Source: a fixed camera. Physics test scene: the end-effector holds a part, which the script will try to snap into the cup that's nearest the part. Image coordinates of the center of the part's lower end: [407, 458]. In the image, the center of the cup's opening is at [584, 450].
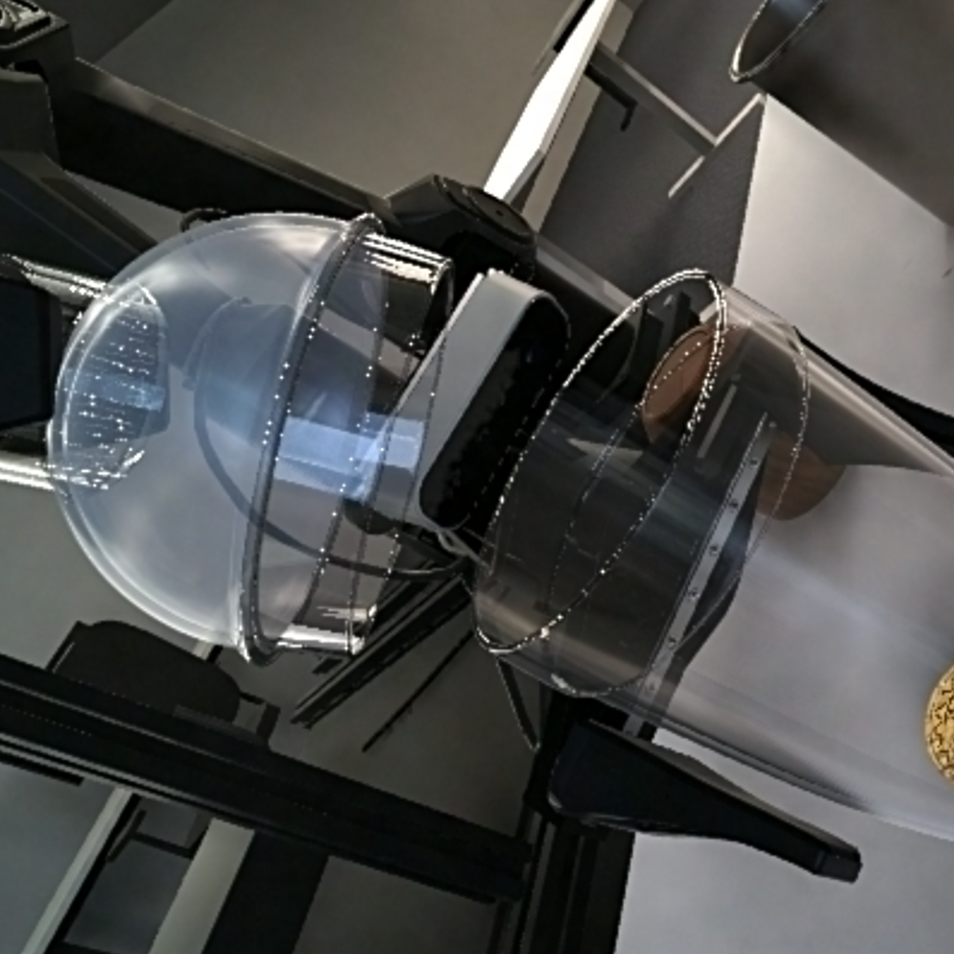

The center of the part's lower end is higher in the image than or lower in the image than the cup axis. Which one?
Lower

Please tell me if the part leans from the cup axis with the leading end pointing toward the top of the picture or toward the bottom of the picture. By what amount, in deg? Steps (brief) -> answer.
Leading end at [407, 458]
50 mm back along its center line: [132, 395]
If it were straight, that would be at [146, 318]
The difference has a component of 80.4 px toward the bottom of the picture
At about 5.66 px/mm, that's 80.4 / 5.66 = 14.2 mm
Its tail end leans asin(14.2 / 50) = 16° that way, so its leading end points toward the top of the picture
Answer: 16 degrees up

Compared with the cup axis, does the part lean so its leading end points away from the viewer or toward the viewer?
Toward

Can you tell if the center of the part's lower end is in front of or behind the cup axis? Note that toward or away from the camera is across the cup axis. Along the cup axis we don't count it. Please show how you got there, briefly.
Leading end at [407, 458], cup at [584, 450]
Gap along the axis ≈ 27.2 mm
Pushed straight in, it lands at [524, 521]
Its miss has a component of 16.5 px away from the viewer
Scale that way ≈ 1.45 px/mm
Offset = 16.5 / 1.45 = 11.4 mm
Answer: Behind

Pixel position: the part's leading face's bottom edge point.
[359, 655]

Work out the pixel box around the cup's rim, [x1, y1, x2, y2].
[474, 278, 718, 643]

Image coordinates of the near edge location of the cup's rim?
[662, 478]

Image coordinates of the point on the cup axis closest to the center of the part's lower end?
[464, 379]
